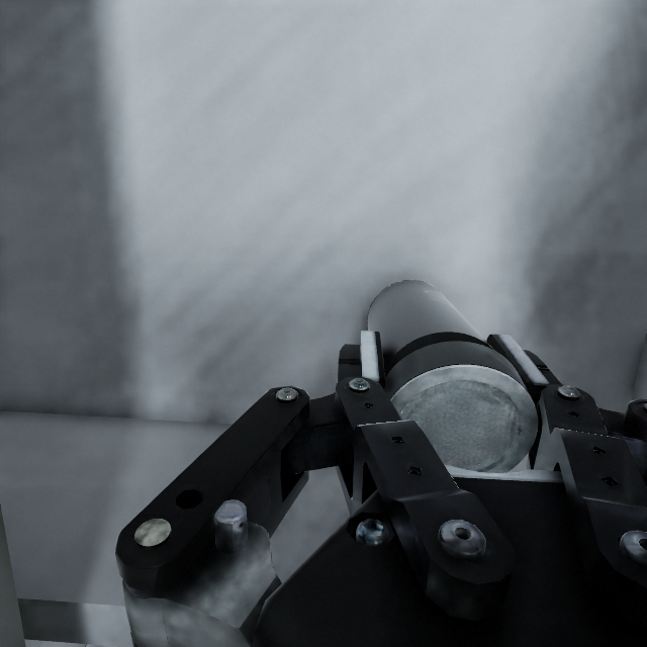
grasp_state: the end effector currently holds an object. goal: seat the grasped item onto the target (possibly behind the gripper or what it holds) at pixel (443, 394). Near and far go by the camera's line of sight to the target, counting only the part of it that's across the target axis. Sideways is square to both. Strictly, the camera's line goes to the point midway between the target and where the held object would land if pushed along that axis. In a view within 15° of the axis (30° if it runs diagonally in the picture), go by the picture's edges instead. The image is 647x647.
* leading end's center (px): (449, 402)
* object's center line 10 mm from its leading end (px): (455, 425)
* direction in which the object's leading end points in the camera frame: [0.07, -0.44, 0.89]
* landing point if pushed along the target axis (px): (442, 388)
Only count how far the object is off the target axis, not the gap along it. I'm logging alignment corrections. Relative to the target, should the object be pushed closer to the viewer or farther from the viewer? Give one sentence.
It should be pushed farther from the viewer.
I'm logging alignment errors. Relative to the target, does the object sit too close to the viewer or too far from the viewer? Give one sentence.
It sits too close to the viewer.
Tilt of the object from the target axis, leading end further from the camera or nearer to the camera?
nearer
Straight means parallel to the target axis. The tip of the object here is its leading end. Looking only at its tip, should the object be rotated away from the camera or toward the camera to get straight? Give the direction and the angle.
Away from the camera, 10°
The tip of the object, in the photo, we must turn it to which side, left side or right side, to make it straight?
left
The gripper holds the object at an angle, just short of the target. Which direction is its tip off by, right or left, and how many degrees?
Right, 6 degrees
